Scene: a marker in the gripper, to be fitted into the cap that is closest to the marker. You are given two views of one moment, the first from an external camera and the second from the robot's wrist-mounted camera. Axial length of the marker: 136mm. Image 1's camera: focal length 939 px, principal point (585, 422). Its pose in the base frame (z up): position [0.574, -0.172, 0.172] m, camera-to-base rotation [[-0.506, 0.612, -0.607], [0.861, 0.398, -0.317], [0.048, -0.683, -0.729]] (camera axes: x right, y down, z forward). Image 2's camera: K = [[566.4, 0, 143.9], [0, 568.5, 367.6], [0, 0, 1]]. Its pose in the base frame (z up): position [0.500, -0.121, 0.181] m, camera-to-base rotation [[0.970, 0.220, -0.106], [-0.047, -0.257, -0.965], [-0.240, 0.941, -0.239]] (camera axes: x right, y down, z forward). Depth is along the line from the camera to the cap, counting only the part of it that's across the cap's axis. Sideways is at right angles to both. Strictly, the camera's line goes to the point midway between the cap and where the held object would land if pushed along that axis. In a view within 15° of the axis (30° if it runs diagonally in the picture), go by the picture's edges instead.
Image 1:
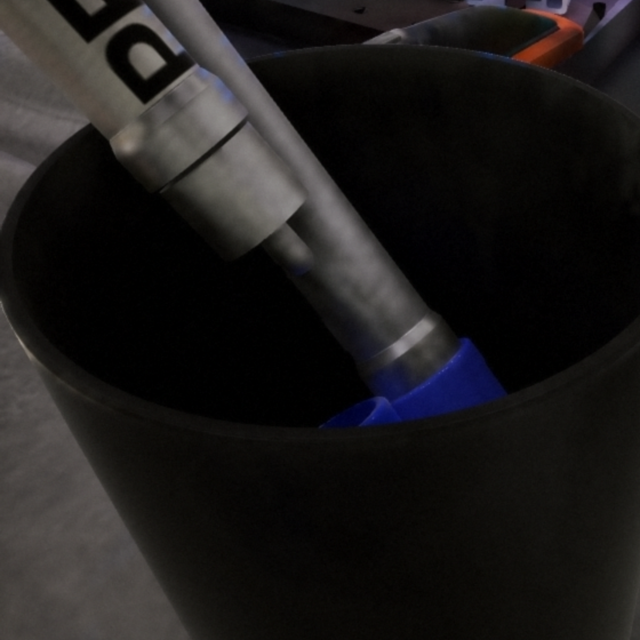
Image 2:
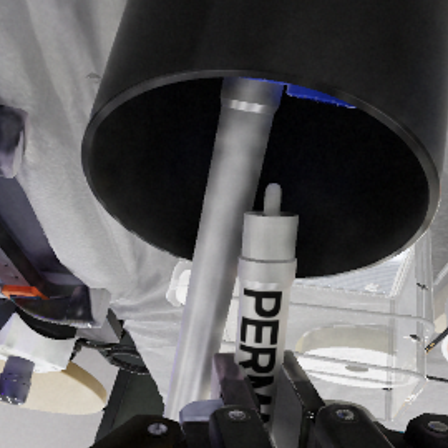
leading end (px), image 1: (308, 271)
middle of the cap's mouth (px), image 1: (331, 432)
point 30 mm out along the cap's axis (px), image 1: (194, 249)
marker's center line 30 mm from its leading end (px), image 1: (126, 73)
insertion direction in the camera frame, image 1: [0.50, 0.80, 0.34]
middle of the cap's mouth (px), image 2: (320, 101)
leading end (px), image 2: (274, 183)
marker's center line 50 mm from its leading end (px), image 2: (257, 367)
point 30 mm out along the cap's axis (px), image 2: (285, 220)
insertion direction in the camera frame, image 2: [0.18, -0.88, -0.44]
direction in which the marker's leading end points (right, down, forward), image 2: [0.01, -0.93, -0.37]
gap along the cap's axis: 20.3 mm
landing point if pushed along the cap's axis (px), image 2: (298, 95)
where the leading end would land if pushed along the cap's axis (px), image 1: (396, 397)
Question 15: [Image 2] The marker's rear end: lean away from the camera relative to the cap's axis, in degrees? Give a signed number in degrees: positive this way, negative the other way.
-2
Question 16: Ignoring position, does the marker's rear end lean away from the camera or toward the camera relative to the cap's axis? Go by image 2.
toward
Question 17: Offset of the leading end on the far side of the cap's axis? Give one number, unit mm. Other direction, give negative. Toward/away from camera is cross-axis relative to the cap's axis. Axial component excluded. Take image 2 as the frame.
-10.0
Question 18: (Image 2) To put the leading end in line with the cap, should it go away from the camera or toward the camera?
away
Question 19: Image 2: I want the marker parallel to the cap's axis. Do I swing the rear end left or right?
left
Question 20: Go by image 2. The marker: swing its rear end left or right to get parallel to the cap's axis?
left
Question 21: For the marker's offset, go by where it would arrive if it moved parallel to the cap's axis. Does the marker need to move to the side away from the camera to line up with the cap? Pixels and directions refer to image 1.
Yes
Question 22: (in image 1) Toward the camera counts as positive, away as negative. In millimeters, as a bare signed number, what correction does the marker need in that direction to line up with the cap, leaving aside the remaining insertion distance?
-5.3
